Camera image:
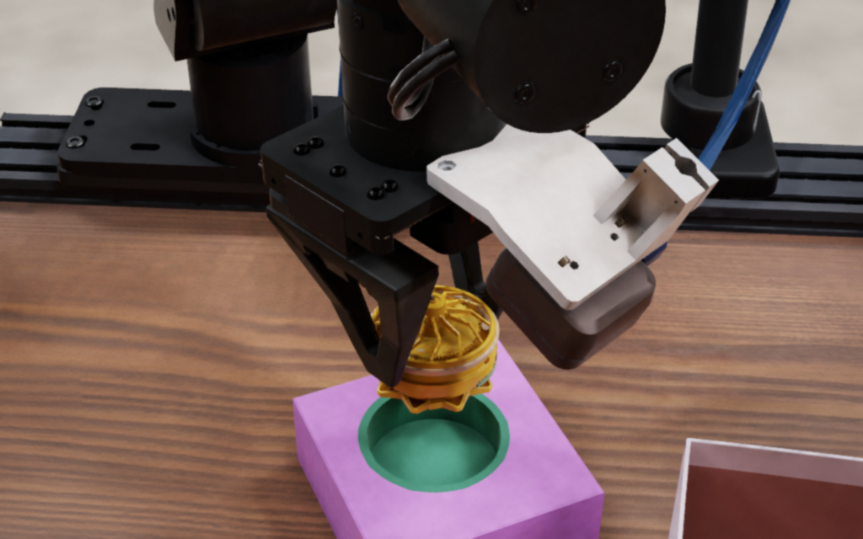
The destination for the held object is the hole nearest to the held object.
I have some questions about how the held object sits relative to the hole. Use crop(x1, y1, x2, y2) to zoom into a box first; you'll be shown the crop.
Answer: crop(240, 189, 590, 539)
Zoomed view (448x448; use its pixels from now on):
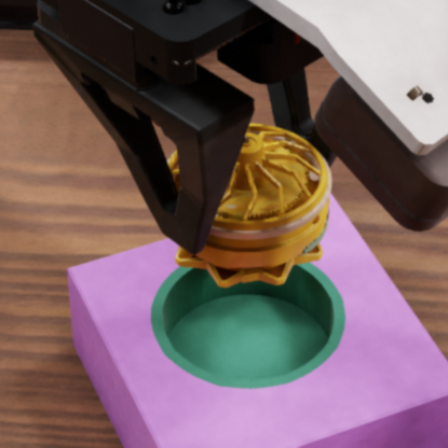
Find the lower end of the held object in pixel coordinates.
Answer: (246, 234)
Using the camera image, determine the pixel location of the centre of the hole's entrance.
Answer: (248, 314)
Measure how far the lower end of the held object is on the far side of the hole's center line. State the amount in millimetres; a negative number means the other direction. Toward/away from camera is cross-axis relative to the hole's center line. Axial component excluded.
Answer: -0.4
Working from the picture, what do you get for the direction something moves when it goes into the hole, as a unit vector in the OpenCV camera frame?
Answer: [0.00, 0.76, 0.65]
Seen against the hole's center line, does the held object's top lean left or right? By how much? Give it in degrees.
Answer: 1° left
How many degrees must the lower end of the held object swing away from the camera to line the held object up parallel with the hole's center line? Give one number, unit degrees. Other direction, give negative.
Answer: 3
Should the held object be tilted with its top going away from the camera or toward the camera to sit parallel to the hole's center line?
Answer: toward
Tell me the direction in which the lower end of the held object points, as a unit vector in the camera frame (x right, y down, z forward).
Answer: [0.00, 0.80, 0.60]
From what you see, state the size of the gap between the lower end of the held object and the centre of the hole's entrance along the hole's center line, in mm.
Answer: 36.1
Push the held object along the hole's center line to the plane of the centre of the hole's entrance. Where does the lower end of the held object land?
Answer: (246, 315)
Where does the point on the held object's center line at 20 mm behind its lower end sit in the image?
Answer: (246, 184)
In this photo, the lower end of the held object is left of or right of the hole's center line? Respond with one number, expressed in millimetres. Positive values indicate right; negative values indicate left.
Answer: -0.7
